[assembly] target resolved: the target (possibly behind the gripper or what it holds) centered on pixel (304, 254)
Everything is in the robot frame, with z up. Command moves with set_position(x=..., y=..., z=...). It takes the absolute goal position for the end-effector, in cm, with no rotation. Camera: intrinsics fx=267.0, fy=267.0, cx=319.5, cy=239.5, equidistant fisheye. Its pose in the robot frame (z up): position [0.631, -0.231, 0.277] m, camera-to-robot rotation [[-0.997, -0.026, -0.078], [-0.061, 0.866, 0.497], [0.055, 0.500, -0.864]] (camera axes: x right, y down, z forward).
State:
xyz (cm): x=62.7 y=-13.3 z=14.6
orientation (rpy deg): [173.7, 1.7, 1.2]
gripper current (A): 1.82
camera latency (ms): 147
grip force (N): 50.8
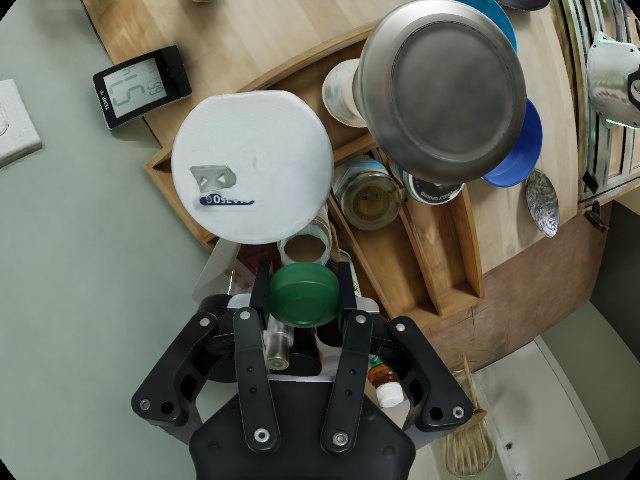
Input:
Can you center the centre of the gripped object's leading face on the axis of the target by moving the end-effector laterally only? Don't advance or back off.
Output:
set_position(x=62.6, y=-13.3, z=14.6)
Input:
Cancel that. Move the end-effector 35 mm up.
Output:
set_position(x=62.7, y=-13.3, z=18.1)
